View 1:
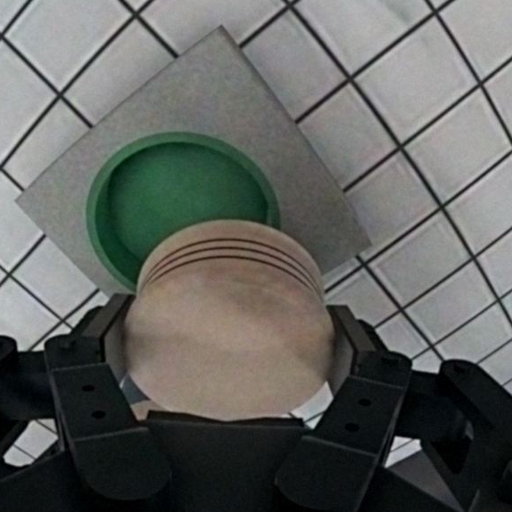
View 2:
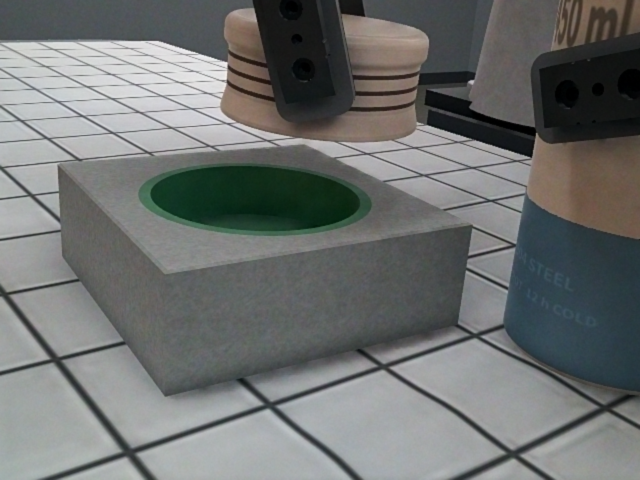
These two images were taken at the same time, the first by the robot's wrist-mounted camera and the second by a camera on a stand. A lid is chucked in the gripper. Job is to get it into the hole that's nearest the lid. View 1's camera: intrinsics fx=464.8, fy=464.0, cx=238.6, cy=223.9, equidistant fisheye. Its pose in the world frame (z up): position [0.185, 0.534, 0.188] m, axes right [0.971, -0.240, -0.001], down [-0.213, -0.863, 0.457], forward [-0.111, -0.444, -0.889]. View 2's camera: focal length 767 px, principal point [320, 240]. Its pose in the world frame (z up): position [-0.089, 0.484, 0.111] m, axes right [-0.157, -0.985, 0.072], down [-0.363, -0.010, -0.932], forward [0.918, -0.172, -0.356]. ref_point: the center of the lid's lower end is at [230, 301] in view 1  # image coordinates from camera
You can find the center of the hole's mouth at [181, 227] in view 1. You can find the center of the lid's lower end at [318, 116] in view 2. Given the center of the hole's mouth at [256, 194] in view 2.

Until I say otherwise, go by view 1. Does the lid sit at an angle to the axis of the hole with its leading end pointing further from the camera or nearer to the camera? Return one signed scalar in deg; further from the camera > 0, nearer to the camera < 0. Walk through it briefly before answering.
Leading end at [230, 301]
30 mm back along its center line: [227, 364]
If it were straight, that would be at [229, 361]
The difference has a component of 2.5 px further from the camera
At about 2.41 px/mm, that's 2.5 / 2.41 = 1.0 mm
Its back end leans asin(1.0 / 30) = 2° that way, so its leading end points nearer to the camera
=> -2
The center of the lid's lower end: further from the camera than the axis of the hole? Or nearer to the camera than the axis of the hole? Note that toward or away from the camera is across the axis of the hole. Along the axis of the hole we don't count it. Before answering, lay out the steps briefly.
View 1: leading end at [230, 301], hole at [181, 227]
View 2: leading end at [318, 116], hole at [256, 194]
Let g be the gap along the axis, d the offset away from view 1's camera, and s the offset to the right in view 1
s ≈ 20.7 mm
In view 1 it looks 20.8 mm out along the axis: 0.48 g + 0.87 d - 0.11 s = 20.8
In view 2 it looks 26.8 mm out along the axis: 0.95 g - 0.09 d + 0.29 s = 26.8
Solving: g = 23.2 mm, d = 13.7 mm
=> further
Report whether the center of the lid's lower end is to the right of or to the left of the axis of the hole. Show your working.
Leading end at [230, 301], hole at [181, 227]
Gap along the axis ≈ 23.0 mm
Pushed straight in, it lands at [231, 265]
Its miss has a component of 54.8 px to the right
Scale that way ≈ 2.64 px/mm
Offset = 54.8 / 2.64 = 20.8 mm
=> right
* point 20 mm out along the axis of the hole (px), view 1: [174, 255]
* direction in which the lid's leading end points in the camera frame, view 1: [0.01, -0.49, 0.87]
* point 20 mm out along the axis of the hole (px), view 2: [259, 133]
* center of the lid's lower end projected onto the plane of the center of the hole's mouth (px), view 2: [313, 183]
